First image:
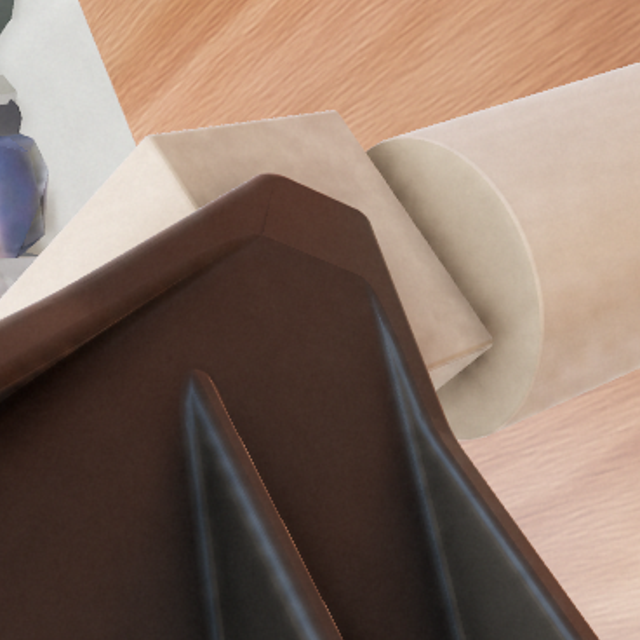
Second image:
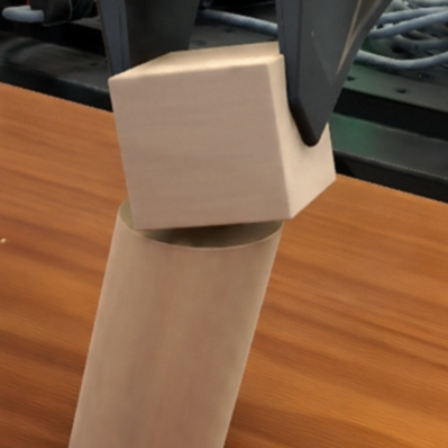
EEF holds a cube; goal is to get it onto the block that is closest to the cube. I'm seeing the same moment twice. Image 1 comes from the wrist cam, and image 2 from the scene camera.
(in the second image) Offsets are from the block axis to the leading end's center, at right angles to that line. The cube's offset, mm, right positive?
6.9 mm
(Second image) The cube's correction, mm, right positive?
-6.9 mm
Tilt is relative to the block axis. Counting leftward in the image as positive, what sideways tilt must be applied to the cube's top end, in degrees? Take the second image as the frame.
-12.2°
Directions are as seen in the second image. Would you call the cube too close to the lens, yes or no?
Yes
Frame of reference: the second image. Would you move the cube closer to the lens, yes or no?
No
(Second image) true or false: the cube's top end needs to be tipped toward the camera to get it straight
true
